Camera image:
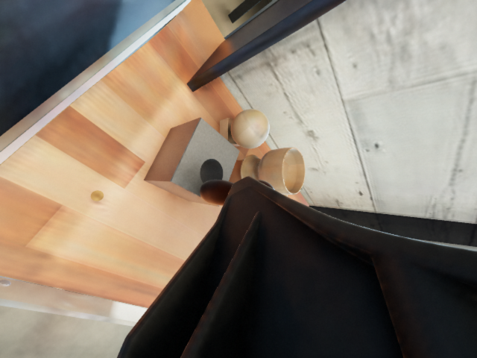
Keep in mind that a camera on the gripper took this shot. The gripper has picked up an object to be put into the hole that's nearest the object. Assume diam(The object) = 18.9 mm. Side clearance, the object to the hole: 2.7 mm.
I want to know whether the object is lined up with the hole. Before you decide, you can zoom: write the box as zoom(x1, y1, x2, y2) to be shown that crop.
zoom(160, 120, 280, 240)
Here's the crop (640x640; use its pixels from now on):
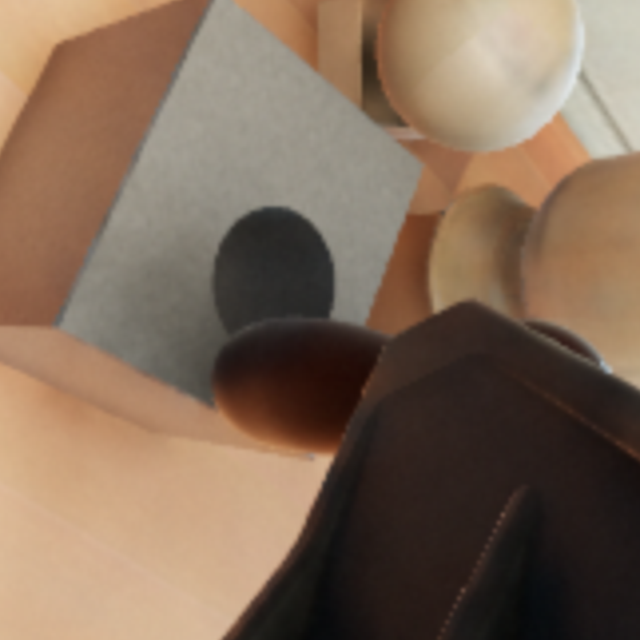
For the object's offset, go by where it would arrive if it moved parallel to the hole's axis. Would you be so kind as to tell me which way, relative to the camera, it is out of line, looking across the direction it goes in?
Toward the camera
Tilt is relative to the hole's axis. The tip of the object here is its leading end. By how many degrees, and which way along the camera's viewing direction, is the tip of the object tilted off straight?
13.3° away from the camera
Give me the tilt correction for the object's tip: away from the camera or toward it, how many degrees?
Toward the camera, 13.3°
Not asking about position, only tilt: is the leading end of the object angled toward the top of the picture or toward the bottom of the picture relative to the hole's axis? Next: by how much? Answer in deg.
0.7° down
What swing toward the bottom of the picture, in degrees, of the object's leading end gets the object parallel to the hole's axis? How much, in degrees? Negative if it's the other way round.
-0.7
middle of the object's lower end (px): (262, 380)
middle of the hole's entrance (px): (277, 283)
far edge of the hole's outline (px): (335, 288)
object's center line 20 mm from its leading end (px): (322, 386)
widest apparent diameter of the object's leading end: 114 px
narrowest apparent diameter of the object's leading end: 104 px
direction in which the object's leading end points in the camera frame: [-0.53, 0.01, 0.85]
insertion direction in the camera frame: [-0.71, -0.01, 0.70]
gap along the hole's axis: 4.7 mm
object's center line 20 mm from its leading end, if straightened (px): (350, 388)
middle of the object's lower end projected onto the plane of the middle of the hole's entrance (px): (244, 378)
